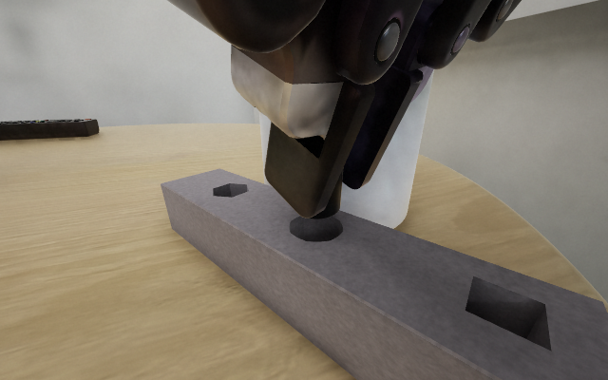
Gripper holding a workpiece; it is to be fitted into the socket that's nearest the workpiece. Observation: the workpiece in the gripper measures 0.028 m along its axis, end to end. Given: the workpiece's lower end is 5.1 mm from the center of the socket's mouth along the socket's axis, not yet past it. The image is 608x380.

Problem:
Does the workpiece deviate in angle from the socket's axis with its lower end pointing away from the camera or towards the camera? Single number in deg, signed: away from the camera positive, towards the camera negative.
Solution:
6

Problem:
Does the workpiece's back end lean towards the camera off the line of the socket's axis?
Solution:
yes

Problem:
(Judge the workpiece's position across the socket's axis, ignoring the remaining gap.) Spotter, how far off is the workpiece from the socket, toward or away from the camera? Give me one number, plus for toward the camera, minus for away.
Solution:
-4.6 mm

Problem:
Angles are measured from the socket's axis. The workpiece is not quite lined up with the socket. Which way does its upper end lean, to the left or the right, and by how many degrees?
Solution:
To the left, 4°

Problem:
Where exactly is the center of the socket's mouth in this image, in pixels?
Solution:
(315, 226)

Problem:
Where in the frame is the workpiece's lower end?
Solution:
(318, 206)

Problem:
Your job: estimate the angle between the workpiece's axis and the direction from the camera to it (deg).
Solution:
58

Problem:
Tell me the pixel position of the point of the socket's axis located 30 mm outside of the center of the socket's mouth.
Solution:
(317, 137)

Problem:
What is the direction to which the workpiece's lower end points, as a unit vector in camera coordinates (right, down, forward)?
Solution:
[0.08, 0.88, 0.47]

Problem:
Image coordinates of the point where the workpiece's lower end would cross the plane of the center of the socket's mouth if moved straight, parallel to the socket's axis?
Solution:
(317, 219)
